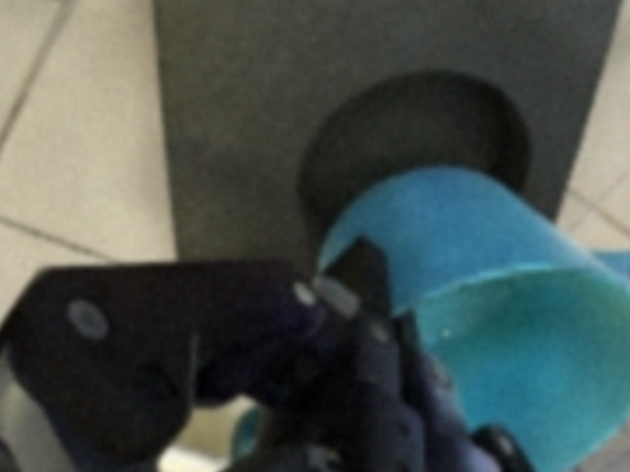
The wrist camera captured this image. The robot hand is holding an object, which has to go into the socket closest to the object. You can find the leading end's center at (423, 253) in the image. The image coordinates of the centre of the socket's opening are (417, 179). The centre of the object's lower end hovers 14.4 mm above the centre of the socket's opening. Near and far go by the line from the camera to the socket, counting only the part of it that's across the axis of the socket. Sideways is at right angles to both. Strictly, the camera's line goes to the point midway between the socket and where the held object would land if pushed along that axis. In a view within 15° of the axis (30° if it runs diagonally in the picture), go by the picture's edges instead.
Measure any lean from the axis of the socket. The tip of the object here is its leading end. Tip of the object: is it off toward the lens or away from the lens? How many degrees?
Away from the lens, 3°
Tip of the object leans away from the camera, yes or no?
Yes
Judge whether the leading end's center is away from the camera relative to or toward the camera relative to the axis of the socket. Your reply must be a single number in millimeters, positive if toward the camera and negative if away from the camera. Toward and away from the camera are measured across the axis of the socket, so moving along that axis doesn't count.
-17
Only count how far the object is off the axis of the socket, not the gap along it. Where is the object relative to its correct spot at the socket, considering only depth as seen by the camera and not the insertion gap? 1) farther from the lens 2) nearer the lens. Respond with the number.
1
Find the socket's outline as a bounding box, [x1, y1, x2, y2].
[295, 70, 531, 269]
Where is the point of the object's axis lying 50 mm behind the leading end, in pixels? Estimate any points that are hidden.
(471, 370)
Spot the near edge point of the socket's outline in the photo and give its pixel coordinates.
(375, 84)
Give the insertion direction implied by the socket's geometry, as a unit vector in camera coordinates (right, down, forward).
[-0.21, -0.69, 0.69]
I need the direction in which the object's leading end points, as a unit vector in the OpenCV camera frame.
[-0.19, -0.65, 0.73]
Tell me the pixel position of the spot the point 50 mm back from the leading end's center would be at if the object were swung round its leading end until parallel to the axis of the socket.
(474, 376)
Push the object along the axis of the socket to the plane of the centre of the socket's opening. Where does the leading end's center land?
(411, 225)
